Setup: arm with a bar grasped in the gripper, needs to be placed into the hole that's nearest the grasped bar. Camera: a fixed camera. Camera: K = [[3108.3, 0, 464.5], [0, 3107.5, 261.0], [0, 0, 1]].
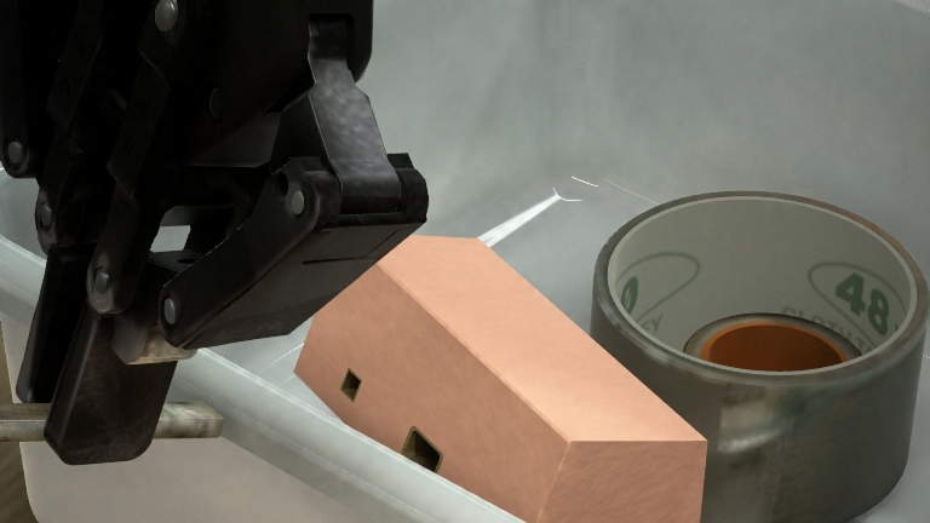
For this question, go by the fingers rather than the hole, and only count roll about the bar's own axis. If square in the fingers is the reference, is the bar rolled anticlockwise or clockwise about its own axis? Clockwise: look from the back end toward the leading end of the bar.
anticlockwise
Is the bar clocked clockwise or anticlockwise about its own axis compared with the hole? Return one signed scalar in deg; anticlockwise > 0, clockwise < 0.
7
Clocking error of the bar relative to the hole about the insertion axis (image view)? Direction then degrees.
CCW 7 deg
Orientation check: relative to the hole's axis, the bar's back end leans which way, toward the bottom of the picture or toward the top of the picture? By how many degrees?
1 deg down
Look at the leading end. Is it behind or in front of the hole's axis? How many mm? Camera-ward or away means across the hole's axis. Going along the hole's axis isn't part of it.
4 mm in front
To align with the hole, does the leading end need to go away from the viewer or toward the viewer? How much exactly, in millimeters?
4 mm away
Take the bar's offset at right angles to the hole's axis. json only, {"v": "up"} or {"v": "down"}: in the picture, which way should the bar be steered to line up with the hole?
{"v": "down"}
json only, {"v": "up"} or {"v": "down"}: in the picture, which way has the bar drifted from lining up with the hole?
{"v": "up"}
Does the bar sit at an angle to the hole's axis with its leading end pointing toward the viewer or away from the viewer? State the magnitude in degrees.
1 deg toward
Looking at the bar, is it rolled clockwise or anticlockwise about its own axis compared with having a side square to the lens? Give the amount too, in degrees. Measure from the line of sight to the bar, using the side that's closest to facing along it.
26 deg clockwise
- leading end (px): (212, 419)
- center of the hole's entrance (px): (421, 455)
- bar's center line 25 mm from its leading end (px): (112, 421)
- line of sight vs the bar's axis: 55 deg
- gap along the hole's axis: 61 mm
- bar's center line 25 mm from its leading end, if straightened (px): (113, 419)
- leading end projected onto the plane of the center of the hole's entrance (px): (434, 420)
